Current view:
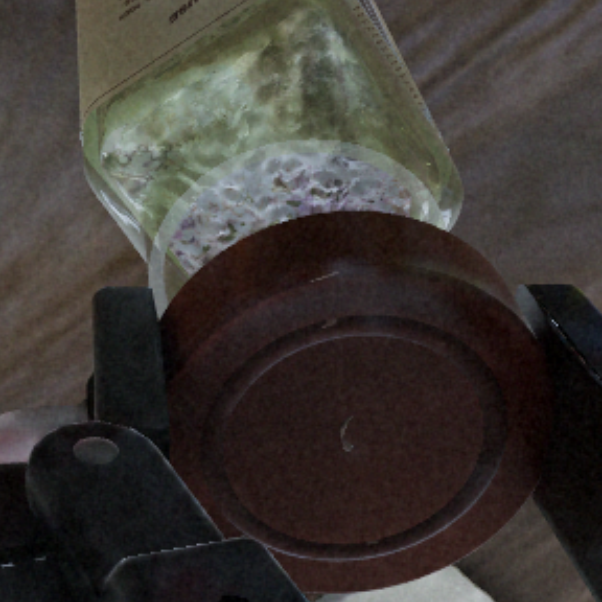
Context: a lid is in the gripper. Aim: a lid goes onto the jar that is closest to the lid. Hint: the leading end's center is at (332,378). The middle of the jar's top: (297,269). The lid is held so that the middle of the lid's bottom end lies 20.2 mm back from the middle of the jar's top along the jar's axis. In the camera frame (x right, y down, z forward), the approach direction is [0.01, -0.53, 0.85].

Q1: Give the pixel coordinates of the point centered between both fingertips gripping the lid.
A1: (321,359)
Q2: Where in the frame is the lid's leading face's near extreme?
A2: (289,217)
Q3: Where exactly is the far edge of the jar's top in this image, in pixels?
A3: (328,382)
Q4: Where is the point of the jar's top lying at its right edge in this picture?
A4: (448,231)
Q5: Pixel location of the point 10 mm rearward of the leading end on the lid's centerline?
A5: (348,431)
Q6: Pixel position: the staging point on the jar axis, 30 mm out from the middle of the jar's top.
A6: (338,421)
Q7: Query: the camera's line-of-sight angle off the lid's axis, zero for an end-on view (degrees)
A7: 37°
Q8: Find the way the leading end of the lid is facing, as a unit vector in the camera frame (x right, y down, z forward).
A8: [0.01, -0.49, 0.87]
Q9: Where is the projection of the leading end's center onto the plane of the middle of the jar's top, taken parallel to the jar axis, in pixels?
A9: (305,280)
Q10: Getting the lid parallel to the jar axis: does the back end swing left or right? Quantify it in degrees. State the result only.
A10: Left, 1°
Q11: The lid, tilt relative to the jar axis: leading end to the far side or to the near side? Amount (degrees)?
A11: Far side, 2°
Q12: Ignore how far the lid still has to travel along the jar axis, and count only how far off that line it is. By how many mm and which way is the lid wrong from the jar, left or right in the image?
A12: 0.6 mm right
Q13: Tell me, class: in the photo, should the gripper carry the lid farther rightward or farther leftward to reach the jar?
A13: It should carry it farther leftward.
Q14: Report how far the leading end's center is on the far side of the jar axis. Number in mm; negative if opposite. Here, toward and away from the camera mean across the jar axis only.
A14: 1.9
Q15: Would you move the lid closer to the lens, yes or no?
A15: Yes
